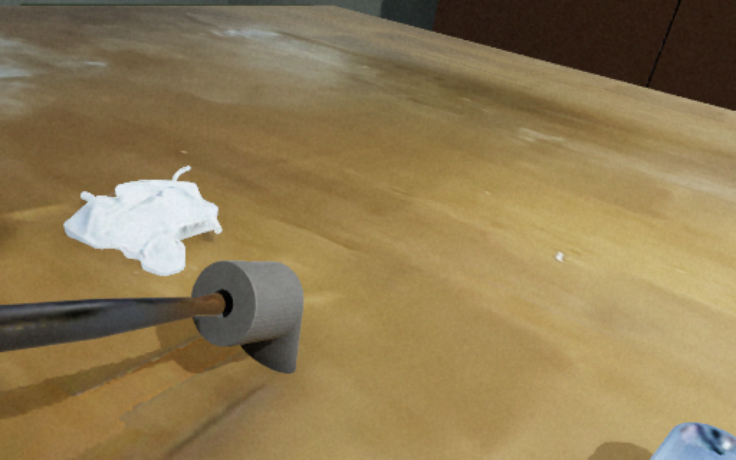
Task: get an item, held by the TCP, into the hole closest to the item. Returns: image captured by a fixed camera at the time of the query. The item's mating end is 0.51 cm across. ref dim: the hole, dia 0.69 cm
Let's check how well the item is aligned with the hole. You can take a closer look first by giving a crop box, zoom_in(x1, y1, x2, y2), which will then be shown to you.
zoom_in(90, 180, 330, 420)
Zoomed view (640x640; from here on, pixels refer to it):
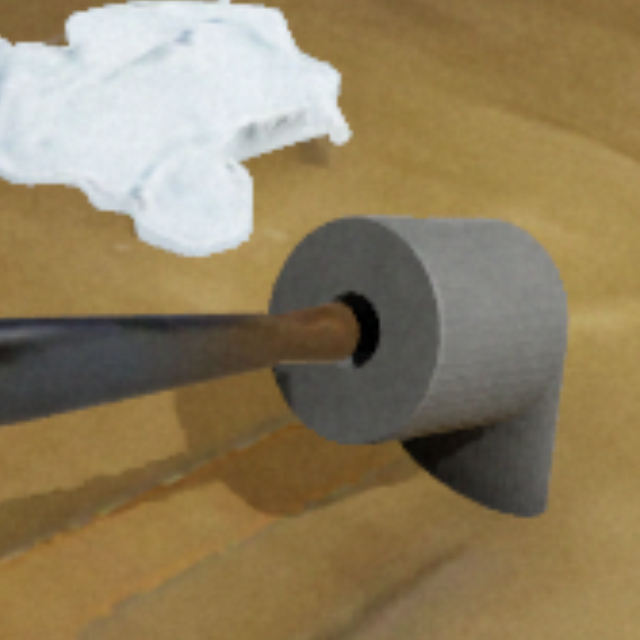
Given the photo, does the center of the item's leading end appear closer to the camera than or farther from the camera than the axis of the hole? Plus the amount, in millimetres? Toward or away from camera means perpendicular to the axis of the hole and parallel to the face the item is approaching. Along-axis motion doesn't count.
closer, 4.8 mm
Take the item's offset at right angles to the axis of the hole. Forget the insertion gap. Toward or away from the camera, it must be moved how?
Away from the camera
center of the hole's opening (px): [350, 330]
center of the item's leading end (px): [336, 332]
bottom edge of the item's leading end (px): [337, 362]
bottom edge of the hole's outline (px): [352, 369]
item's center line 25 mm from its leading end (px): [85, 359]
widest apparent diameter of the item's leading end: 60 px
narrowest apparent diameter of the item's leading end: 45 px
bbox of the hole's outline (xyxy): [320, 291, 380, 369]
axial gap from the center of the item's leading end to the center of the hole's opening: 7.1 mm
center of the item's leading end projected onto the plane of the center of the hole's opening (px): [391, 327]
